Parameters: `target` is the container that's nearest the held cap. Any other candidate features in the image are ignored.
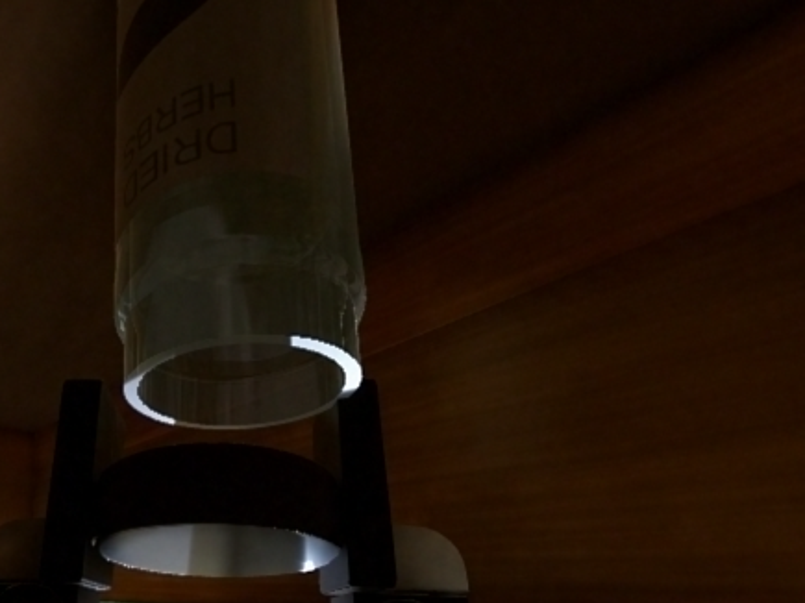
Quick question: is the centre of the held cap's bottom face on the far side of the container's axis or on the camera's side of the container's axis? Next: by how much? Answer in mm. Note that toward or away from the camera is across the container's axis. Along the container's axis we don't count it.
Far side, 12.0 mm

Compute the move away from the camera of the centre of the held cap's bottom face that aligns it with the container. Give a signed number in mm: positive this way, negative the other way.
-12.0

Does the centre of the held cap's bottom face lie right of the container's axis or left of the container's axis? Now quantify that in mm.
Left, 5.0 mm

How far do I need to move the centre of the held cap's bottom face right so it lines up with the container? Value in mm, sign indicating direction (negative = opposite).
5.0

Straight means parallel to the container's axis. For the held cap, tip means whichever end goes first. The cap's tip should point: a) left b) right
a

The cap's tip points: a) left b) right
b

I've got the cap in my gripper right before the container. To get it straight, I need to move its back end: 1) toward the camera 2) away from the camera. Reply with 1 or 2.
2
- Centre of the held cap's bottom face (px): [216, 494]
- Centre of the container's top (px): [240, 394]
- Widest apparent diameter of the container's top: 237 px
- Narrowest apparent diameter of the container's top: 92 px
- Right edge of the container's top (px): [357, 388]
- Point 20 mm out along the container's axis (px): [246, 512]

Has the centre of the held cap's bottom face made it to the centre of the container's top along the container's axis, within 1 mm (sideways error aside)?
No
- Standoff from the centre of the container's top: 14.8 mm
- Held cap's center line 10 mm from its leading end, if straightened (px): [218, 546]
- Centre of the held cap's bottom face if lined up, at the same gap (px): [244, 481]
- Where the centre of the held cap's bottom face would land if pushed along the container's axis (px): [213, 419]
